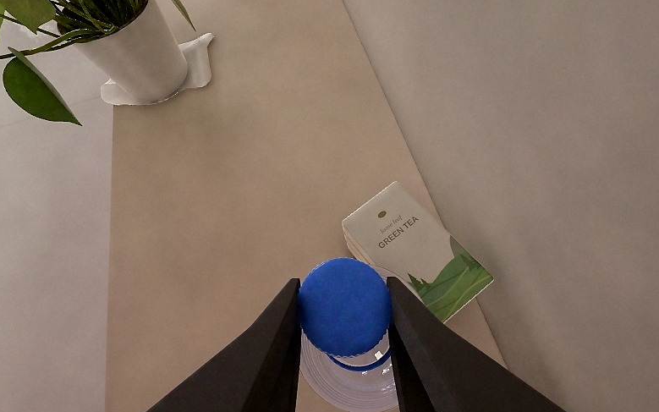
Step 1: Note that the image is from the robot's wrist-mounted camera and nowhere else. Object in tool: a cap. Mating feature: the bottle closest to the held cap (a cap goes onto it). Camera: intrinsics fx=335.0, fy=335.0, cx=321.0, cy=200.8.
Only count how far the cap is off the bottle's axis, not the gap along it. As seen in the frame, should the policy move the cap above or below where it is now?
Below
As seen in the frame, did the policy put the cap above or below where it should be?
Above
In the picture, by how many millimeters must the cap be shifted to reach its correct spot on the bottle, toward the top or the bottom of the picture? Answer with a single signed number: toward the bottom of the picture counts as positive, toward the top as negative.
+4.6 mm
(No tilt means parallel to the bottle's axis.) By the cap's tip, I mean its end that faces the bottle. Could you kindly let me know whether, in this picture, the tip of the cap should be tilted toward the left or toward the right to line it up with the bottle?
The tip should be tilted toward the right.
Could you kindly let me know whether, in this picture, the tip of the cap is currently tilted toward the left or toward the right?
The tip is tilted toward the left.
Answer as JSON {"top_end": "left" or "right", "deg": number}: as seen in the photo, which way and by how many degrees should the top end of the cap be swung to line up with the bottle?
{"top_end": "left", "deg": 5}
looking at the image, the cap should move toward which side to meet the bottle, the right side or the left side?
the right side
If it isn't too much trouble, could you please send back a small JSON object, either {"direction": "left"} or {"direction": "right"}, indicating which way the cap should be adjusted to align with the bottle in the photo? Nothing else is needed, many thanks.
{"direction": "right"}
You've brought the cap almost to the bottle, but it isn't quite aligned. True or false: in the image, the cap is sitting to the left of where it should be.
True
